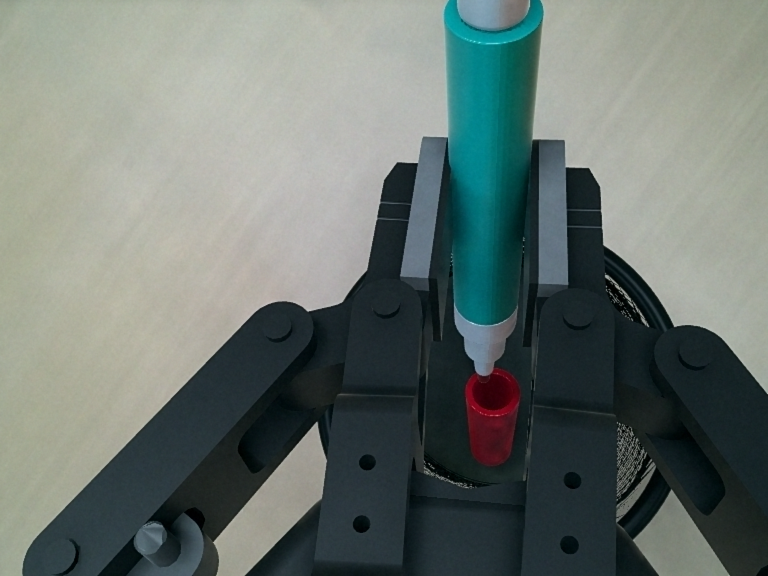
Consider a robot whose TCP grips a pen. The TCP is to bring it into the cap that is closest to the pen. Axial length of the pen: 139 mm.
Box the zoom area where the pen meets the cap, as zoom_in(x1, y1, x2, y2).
zoom_in(420, 330, 570, 480)
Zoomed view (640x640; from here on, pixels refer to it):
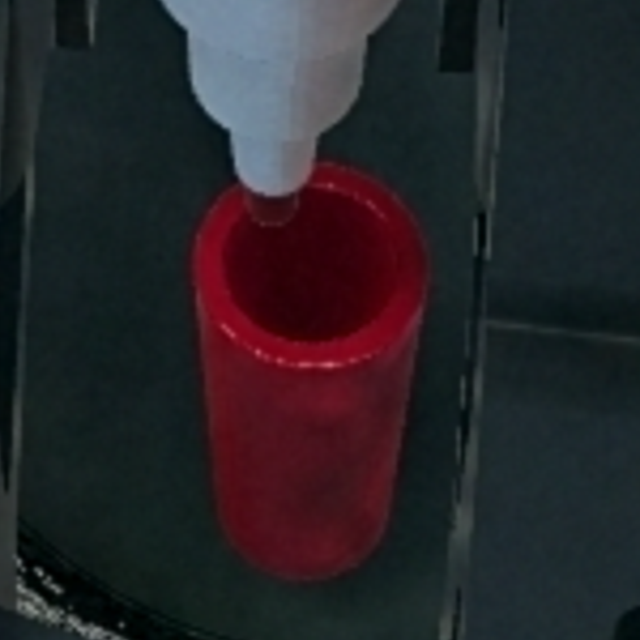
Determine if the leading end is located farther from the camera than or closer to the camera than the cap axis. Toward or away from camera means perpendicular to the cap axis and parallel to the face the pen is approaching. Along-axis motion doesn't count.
closer
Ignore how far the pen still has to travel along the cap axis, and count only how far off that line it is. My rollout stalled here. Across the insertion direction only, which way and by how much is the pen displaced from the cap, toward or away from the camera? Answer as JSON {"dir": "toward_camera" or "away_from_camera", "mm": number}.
{"dir": "toward_camera", "mm": 2}
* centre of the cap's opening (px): x=310, y=262
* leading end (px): x=272, y=210
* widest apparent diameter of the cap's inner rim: 174 px
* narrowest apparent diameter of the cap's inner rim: 153 px
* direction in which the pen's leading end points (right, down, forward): [0.09, 0.56, 0.83]
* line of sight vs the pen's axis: 27 degrees
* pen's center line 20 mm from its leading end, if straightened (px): x=274, y=64
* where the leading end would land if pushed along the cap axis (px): x=271, y=283
